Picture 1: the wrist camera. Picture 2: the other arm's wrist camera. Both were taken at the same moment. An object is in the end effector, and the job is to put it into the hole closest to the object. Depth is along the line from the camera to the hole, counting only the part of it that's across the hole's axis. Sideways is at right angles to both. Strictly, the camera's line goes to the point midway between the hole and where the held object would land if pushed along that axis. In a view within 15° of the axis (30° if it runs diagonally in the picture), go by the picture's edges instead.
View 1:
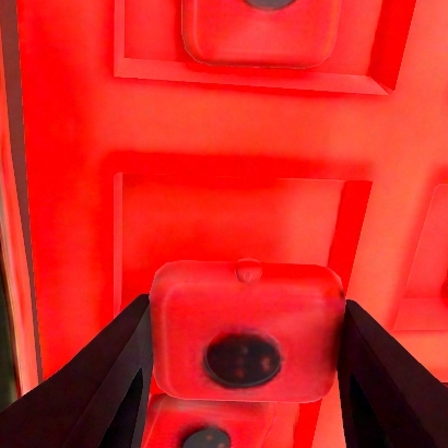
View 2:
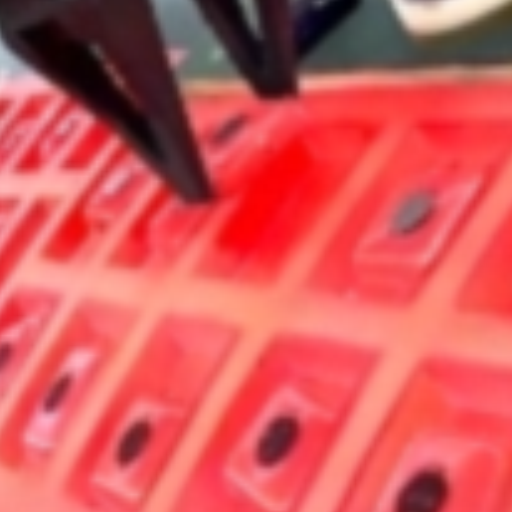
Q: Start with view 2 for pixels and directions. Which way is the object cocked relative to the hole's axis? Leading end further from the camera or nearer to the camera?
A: nearer

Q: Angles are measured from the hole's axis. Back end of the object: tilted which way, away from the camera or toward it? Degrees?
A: Away from the camera, 4°

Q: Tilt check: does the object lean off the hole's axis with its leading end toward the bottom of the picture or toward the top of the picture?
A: down

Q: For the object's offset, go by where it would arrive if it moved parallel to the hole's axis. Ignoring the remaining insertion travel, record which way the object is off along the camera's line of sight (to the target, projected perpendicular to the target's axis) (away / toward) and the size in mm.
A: Away, 4.7 mm

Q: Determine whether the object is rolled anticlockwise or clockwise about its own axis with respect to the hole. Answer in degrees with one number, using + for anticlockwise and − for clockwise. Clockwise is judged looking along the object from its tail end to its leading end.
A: 5

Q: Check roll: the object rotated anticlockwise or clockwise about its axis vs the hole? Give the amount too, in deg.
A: anticlockwise, 5 degrees

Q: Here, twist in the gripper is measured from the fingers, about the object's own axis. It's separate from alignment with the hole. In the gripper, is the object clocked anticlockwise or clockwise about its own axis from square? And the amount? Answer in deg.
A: 0 degrees

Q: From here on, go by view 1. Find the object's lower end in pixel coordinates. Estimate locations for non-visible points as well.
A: (246, 321)

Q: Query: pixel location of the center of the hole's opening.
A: (238, 260)

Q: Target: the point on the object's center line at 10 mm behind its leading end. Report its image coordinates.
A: (245, 355)

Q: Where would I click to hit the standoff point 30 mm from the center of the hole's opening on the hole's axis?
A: (258, 353)

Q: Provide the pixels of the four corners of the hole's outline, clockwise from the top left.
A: (113, 170), (373, 179), (337, 331), (112, 336)

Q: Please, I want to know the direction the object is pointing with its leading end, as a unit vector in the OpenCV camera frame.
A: [0.02, -0.41, 0.91]

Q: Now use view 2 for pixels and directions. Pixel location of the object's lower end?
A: (243, 162)

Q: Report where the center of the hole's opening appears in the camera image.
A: (279, 201)

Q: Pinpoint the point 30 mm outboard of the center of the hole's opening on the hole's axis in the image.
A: (225, 123)

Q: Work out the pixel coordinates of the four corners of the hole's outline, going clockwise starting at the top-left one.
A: (295, 128), (375, 127), (264, 287), (190, 276)

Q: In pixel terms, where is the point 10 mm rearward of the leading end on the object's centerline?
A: (228, 132)

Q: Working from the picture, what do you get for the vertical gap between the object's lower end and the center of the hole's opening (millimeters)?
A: 15.4 mm

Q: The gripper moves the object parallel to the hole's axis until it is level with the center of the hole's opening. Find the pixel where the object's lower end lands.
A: (271, 201)

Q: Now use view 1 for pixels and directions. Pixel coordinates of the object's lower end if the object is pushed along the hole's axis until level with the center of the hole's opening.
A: (237, 277)

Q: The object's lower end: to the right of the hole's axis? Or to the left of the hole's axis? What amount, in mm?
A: left, 1.2 mm

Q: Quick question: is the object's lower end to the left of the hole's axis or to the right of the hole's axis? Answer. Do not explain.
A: left
